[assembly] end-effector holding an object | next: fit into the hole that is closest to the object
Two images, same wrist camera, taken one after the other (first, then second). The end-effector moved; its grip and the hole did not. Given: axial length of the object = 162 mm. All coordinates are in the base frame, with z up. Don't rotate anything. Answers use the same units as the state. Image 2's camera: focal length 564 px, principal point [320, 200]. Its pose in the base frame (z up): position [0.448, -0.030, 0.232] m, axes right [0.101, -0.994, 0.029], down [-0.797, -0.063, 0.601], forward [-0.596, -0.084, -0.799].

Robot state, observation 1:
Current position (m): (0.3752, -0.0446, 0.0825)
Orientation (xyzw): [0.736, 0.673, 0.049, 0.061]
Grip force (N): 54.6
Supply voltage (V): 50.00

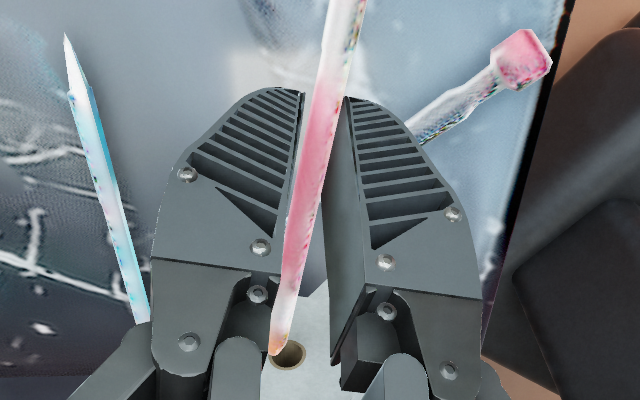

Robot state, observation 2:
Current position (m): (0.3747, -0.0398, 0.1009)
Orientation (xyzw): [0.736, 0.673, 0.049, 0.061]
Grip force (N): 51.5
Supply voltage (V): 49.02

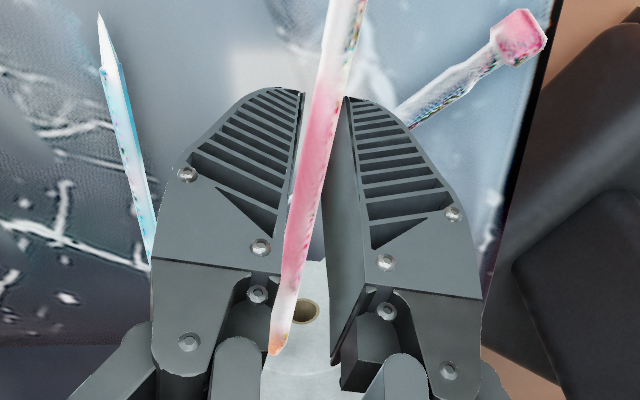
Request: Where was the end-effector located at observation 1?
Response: (0.3752, -0.0446, 0.0825)

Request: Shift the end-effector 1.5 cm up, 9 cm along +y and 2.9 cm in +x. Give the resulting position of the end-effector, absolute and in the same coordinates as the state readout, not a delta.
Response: (0.4037, 0.0502, 0.1159)
